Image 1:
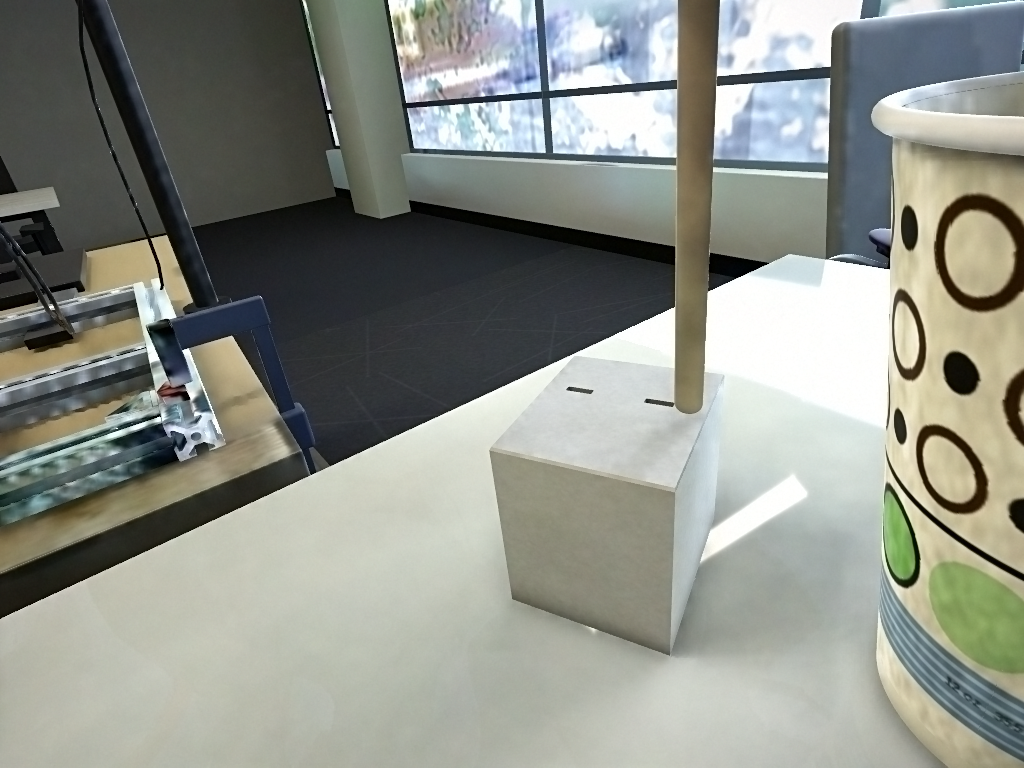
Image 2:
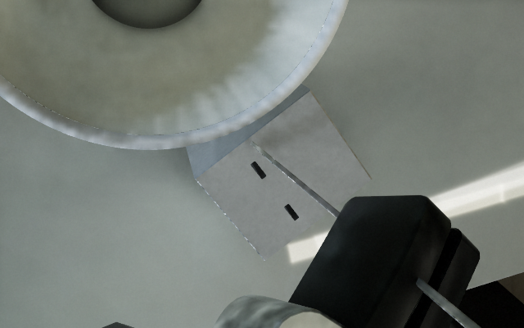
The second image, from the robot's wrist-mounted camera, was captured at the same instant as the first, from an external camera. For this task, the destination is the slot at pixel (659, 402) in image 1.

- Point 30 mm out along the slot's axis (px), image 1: (661, 286)
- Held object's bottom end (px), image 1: (688, 412)
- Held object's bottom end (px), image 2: (255, 146)
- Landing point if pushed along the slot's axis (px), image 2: (255, 145)
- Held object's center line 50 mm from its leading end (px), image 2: (304, 187)
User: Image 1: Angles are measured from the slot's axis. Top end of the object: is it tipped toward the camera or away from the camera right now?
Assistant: toward
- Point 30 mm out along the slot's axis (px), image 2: (277, 200)
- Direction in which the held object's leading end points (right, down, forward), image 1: [0.14, 0.83, 0.54]
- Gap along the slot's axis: 1 mm
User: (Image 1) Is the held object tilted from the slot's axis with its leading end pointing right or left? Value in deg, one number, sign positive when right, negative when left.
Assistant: 1
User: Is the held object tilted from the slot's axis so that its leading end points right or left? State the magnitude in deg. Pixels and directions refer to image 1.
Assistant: Right, 1 degree
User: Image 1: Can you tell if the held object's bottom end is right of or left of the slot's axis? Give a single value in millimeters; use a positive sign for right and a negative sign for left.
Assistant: 7
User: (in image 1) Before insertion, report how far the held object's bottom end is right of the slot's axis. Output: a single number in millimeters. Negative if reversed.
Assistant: 7
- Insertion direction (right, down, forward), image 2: [-0.20, -0.30, 0.93]
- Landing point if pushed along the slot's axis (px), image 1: (688, 416)
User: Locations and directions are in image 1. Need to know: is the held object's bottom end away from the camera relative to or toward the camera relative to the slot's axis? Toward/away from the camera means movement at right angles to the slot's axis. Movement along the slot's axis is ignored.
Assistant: Toward
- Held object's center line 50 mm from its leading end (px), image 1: (693, 198)
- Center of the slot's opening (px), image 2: (258, 170)
